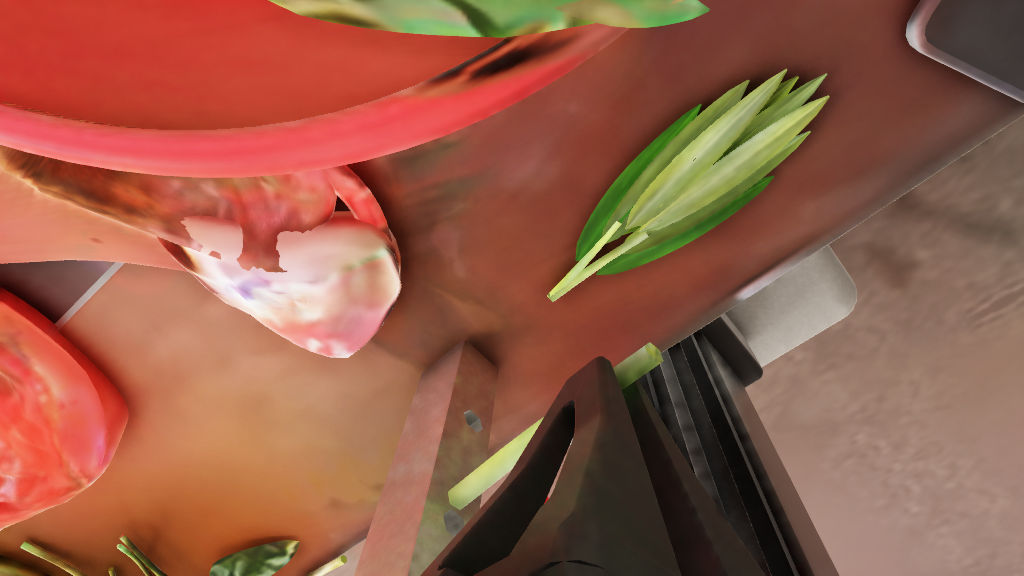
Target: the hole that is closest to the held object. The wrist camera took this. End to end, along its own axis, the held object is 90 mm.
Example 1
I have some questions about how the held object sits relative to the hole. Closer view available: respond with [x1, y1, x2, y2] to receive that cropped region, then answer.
[400, 440, 530, 570]
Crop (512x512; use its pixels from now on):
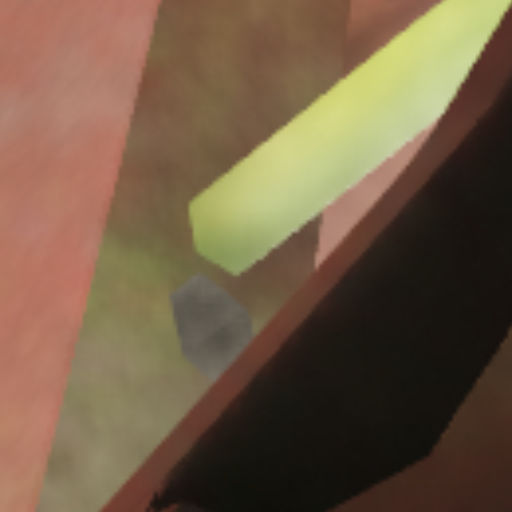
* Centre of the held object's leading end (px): [227, 228]
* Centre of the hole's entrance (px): [216, 333]
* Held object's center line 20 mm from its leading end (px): [363, 128]
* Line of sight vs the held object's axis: 39°
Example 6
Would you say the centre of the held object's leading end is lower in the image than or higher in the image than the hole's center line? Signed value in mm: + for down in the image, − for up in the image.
-6.4
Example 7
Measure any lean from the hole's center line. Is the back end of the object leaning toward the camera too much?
Yes
